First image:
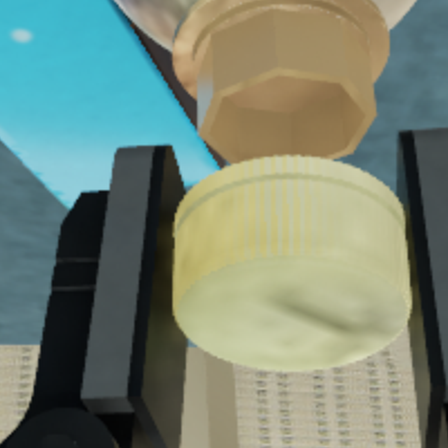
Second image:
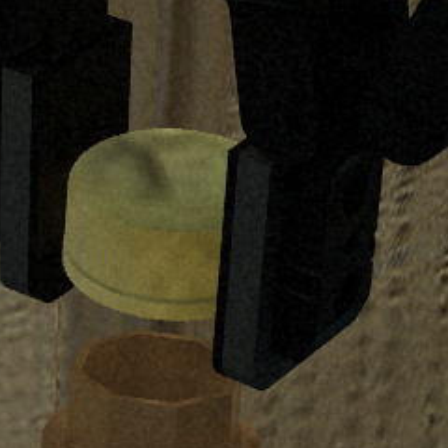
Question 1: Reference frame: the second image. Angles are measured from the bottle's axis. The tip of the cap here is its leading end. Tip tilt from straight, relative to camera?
7° away from the camera.
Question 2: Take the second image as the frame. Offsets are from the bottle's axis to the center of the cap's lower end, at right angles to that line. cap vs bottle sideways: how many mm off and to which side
1 mm, right
